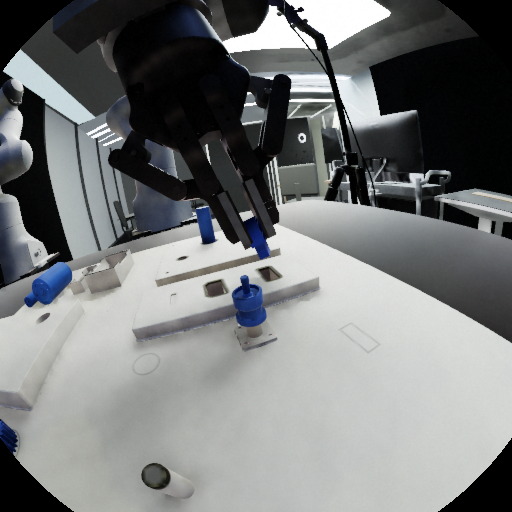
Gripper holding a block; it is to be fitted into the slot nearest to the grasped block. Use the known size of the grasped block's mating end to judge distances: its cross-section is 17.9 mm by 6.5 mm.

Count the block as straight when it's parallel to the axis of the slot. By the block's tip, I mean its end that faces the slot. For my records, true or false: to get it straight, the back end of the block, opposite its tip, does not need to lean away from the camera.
True

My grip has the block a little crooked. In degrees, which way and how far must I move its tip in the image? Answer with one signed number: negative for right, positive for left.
17°
